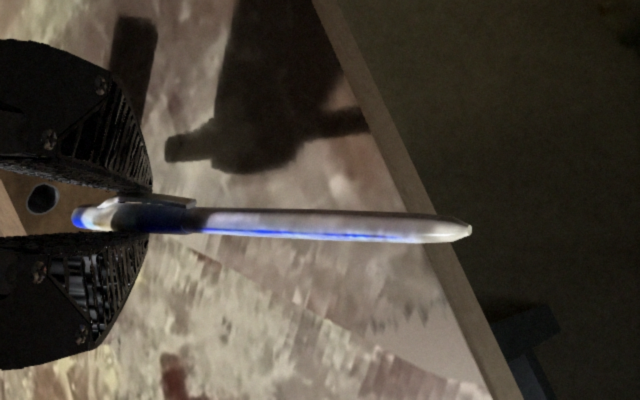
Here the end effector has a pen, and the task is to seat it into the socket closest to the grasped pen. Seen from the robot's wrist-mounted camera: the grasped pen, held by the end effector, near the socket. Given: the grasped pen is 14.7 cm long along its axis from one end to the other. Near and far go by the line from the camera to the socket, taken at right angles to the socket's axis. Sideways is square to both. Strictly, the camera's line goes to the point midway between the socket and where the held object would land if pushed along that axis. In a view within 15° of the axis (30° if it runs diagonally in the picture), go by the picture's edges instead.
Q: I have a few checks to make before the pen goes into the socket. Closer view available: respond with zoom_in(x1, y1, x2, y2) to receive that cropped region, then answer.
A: zoom_in(0, 130, 170, 300)
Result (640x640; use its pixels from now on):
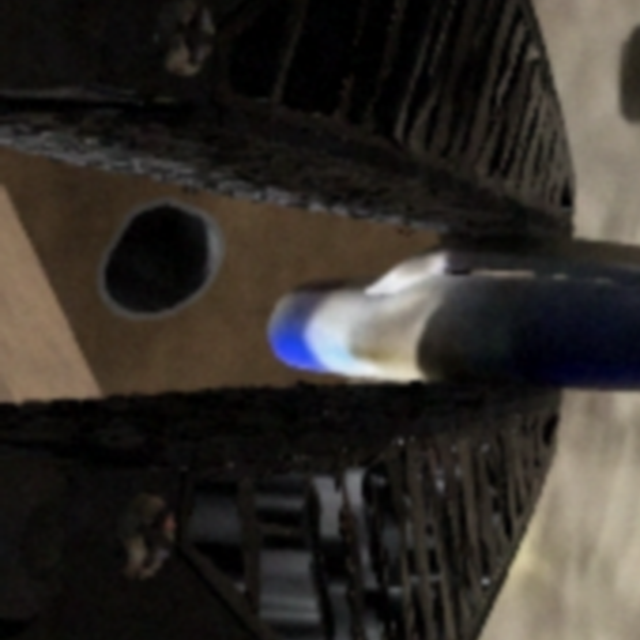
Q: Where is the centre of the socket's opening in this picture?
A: (162, 262)
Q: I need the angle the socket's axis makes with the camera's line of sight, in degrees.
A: 36
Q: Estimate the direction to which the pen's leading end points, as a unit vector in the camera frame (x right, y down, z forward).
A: [-0.79, -0.01, 0.61]
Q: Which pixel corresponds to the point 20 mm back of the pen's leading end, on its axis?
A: (427, 328)
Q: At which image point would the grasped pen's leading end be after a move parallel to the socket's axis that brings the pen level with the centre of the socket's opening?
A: (188, 266)
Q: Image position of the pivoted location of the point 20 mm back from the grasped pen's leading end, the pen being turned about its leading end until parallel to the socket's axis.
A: (435, 388)
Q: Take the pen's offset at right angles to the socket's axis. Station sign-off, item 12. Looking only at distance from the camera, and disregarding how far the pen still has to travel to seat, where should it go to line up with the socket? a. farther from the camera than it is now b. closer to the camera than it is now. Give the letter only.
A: b
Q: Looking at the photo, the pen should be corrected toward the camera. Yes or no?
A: Yes
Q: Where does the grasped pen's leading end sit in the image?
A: (303, 322)
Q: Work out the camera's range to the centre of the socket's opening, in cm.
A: 24.5 cm
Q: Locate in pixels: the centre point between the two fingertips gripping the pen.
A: (518, 312)
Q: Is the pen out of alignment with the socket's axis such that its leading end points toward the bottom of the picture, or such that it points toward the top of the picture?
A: Down
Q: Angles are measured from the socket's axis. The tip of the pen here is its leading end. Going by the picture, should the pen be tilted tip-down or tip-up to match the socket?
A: tip-up
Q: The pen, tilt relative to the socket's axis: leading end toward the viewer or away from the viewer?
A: Away
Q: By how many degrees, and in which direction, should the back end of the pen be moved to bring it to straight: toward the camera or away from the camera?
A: 11°, away from the camera
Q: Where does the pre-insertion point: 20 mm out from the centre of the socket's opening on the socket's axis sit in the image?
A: (283, 323)
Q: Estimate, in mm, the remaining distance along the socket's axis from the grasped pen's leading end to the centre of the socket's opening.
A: 19.0 mm
